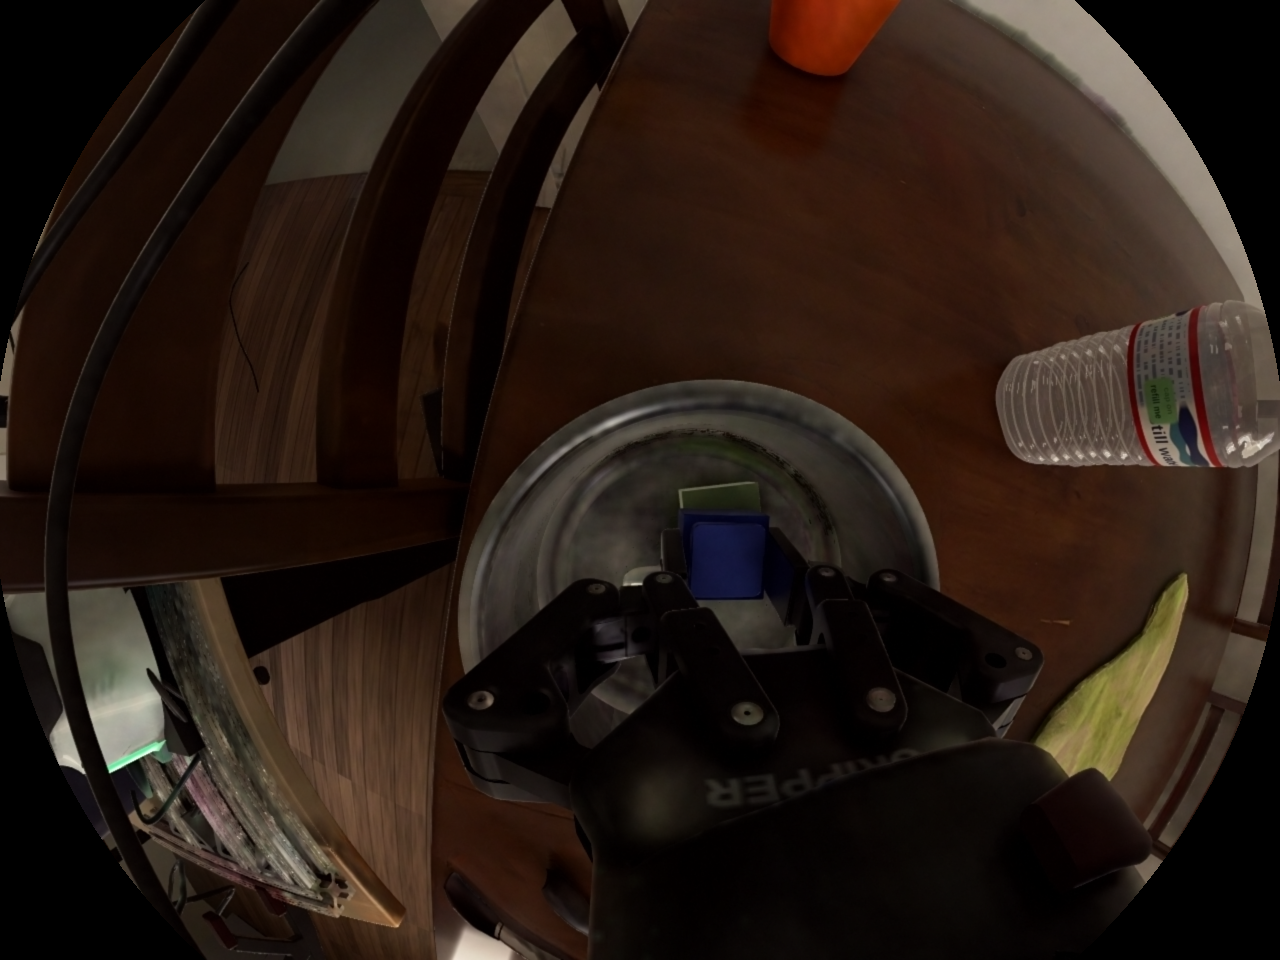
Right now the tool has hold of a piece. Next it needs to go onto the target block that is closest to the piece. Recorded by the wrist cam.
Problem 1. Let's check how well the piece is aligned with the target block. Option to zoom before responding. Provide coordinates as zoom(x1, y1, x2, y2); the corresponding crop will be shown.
zoom(610, 440, 810, 640)
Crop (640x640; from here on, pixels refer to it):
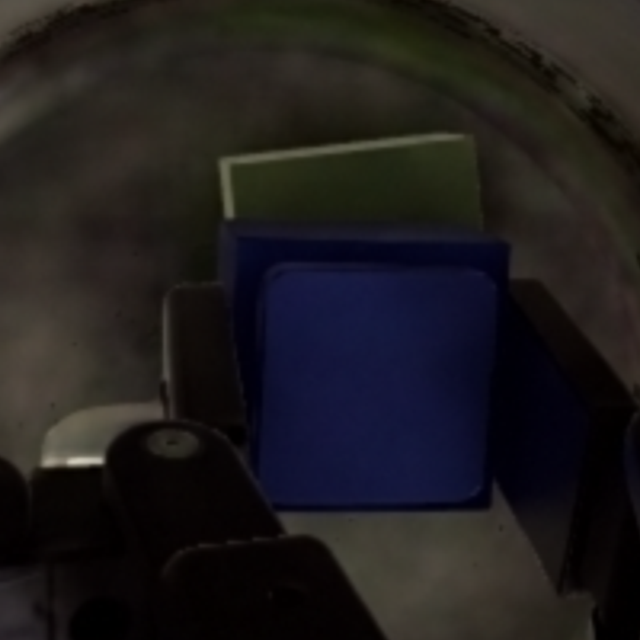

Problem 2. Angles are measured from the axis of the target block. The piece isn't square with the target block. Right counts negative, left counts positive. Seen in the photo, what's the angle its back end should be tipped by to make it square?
2°

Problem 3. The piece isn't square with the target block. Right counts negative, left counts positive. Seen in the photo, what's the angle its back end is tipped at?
-2°

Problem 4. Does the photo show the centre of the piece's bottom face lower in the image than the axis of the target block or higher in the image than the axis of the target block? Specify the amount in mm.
Lower, 8.7 mm

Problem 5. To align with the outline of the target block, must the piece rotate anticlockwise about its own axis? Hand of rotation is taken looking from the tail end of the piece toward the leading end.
Yes

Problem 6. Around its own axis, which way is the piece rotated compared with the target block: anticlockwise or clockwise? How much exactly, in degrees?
Clockwise, 8°

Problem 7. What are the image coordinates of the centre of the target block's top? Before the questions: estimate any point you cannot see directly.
(365, 276)

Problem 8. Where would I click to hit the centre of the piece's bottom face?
(338, 346)

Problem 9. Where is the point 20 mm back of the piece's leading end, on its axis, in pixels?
(371, 380)

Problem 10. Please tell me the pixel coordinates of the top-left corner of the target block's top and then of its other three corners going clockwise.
(227, 163), (477, 135), (496, 383), (252, 414)

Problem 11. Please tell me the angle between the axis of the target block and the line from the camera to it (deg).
12°

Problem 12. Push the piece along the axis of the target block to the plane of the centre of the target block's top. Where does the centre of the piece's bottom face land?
(337, 344)

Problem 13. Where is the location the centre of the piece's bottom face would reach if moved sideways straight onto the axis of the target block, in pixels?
(367, 277)
